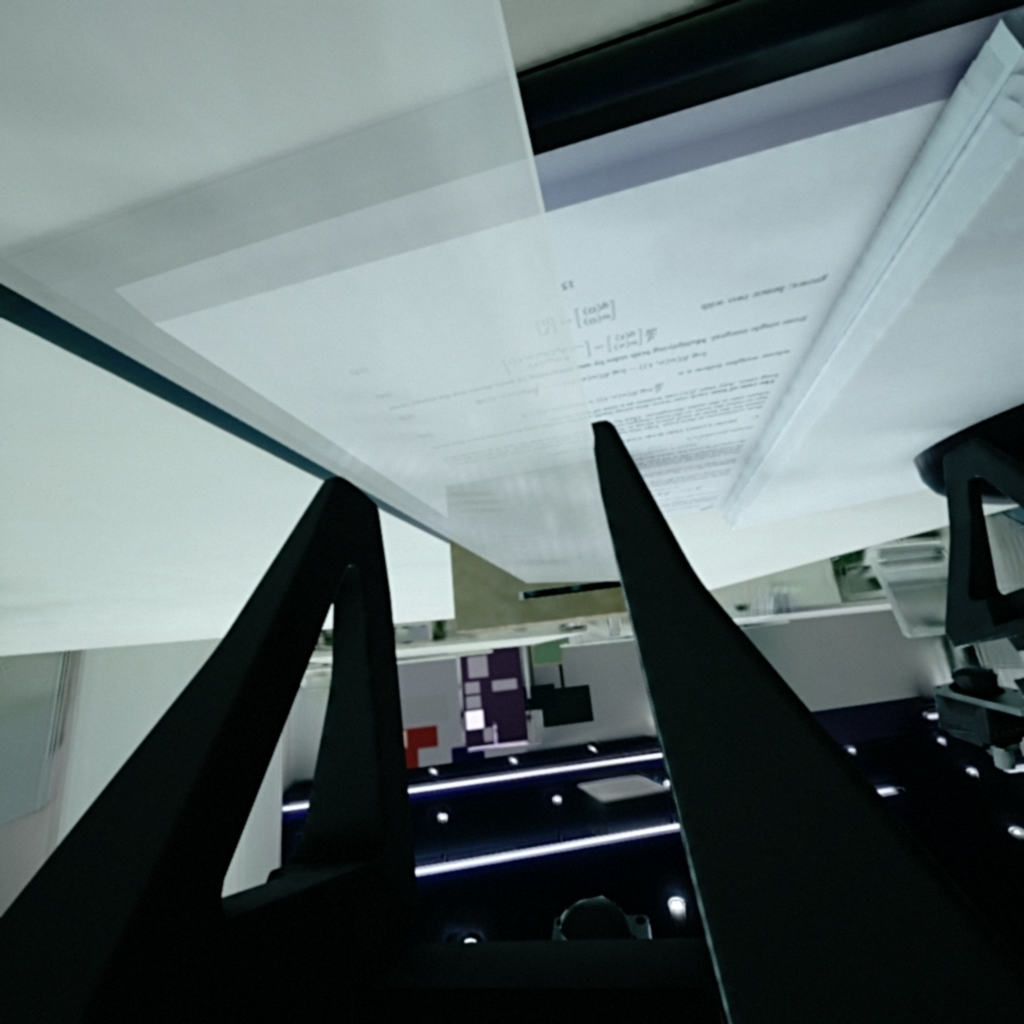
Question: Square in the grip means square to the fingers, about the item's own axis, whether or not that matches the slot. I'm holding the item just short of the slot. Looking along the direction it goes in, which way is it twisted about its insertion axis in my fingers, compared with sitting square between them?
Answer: Clockwise
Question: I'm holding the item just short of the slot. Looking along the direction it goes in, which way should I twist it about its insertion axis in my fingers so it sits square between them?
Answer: Counterclockwise
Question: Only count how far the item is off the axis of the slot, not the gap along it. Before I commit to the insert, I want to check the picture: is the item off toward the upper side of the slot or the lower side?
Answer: It's off toward the upper side in the picture.
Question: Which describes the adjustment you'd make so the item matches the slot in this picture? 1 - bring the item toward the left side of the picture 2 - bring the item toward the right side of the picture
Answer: 1
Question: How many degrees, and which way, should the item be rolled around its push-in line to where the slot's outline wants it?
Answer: 6° counterclockwise.
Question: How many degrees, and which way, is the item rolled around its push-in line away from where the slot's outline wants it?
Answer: 6° clockwise.
